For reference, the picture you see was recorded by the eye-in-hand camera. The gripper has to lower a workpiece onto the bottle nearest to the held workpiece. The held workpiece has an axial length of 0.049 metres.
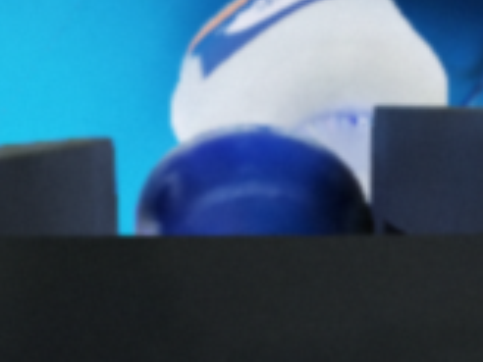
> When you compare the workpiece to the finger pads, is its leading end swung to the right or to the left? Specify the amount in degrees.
Hard to tell from this view: somewhere between 20° left and 13° right. I'd look again from closer, or from another side.
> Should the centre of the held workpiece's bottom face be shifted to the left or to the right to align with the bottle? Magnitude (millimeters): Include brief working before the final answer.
Leading end at (252, 224), bottle at (353, 174)
Gap along the axis ≈ 20.3 mm
Pushed straight on, it lands at (246, 162)
Its miss has a component of 102.0 px to the left
Scale that way ≈ 8.97 px/mm
Offset = 102.0 / 8.97 = 11.4 mm
So: Right, 11.4 mm
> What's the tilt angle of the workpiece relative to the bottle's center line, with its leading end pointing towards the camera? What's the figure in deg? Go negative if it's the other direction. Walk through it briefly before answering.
If it were straight, the workpiece would be seen about 20° from end-on
It's seen about 20° from end-on
Its tail end leans 20 - 20 = 0°
So: 0
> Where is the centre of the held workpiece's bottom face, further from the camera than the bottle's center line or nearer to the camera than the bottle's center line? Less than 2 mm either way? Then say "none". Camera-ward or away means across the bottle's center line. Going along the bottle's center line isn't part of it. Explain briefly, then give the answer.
Leading end at (252, 224), bottle at (353, 174)
Gap along the axis ≈ 20.3 mm
Pushed straight on, it lands at (246, 162)
Its miss has a component of 35.2 px nearer to the camera
Scale that way ≈ 8.52 px/mm
Offset = 35.2 / 8.52 = 4.1 mm
So: Nearer
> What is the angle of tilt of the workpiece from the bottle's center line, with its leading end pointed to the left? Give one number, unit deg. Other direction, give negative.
1
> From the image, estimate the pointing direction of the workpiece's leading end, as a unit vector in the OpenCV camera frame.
[-0.10, -0.28, 0.95]
